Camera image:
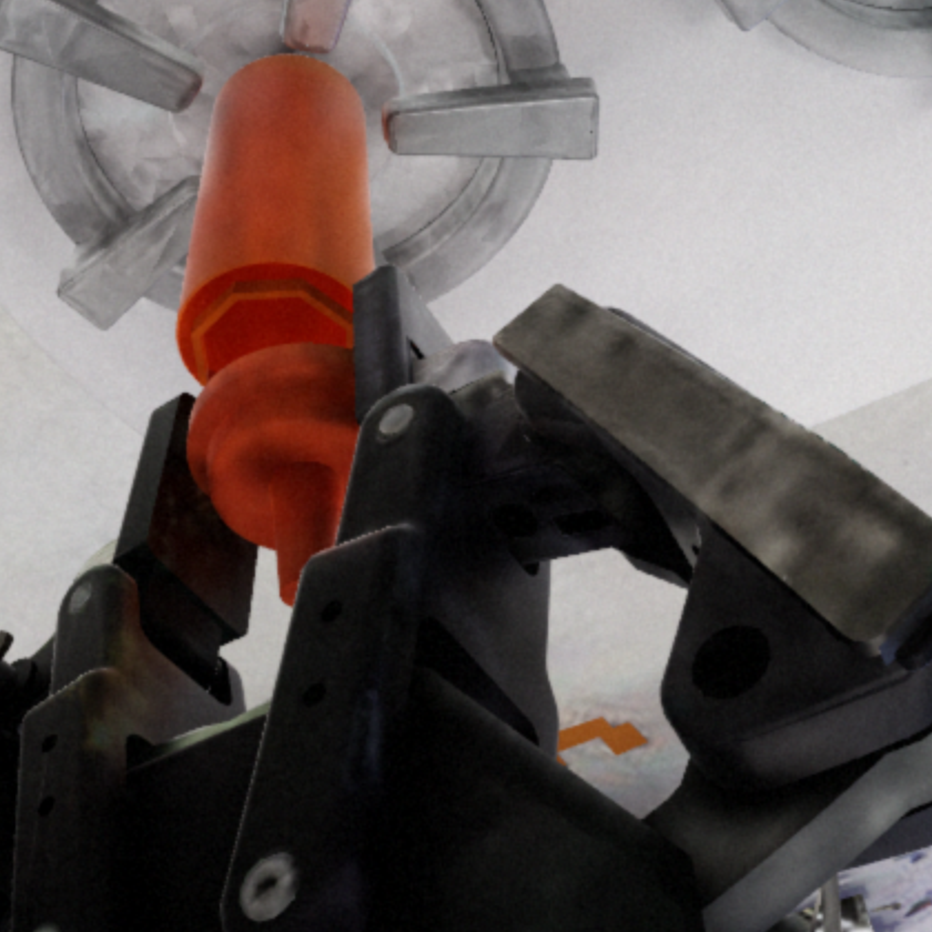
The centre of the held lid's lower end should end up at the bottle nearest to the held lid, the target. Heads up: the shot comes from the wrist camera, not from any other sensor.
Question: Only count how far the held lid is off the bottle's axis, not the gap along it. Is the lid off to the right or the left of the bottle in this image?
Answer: The right
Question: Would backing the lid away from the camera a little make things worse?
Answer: No
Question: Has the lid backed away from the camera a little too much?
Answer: No
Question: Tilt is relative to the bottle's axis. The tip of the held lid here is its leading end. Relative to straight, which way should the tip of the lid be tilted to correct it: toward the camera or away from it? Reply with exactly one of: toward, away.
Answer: toward
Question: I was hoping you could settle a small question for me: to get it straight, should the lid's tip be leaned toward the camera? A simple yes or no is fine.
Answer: Yes
